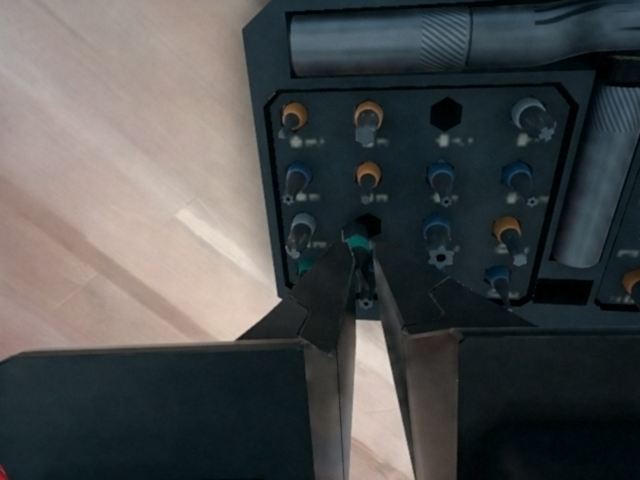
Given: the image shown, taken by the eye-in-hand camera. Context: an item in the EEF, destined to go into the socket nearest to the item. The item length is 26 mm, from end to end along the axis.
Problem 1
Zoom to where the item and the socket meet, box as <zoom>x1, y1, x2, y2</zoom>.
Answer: <zoom>280, 170, 420, 310</zoom>
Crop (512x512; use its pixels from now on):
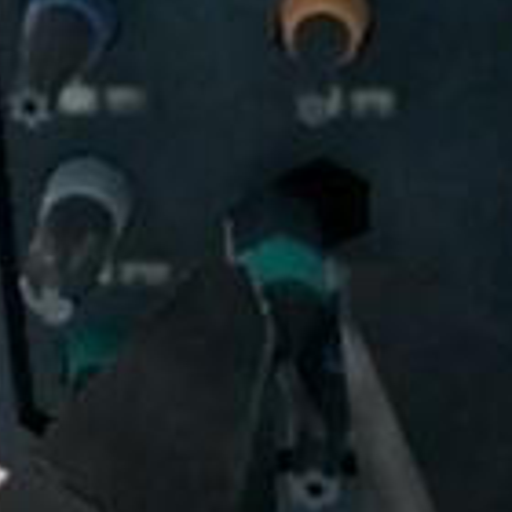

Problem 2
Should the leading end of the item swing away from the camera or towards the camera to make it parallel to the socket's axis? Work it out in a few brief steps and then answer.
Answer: Leading end at [269, 224]
20 mm back along its center line: [294, 355]
If it were straight, that would be at [245, 381]
The difference has a component of 29.2 px towards the camera
At about 12.78 px/mm, that's 29.2 / 12.78 = 2.3 mm
Its back end leans asin(2.3 / 20) = 7° that way, so its leading end points away from the camera
Final answer: towards

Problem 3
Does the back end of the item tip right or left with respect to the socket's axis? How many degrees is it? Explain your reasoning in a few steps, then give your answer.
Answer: Leading end at [269, 224]
20 mm back along its center line: [294, 355]
If it were straight, that would be at [245, 381]
The difference has a component of 45.4 px right
At about 15.75 px/mm, that's 45.4 / 15.75 = 2.9 mm
Its back end leans asin(2.9 / 20) = 8° that way, so its leading end points left
Final answer: 8° right

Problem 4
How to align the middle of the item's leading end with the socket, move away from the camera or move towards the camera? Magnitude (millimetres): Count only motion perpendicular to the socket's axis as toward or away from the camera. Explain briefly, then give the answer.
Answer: Leading end at [269, 224], socket at [322, 205]
Gap along the axis ≈ 1.3 mm
Pushed straight in, it lands at [270, 216]
Its miss has a component of 17.5 px away from the camera
Scale that way ≈ 11.59 px/mm
Offset = 17.5 / 11.59 = 1.5 mm
Final answer: 1.5 mm towards

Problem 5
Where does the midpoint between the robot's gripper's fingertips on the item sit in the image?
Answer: [287, 358]

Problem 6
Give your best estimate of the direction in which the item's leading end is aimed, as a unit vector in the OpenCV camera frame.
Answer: [-0.01, -0.43, 0.90]

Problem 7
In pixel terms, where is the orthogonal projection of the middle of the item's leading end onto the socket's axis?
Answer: [321, 213]
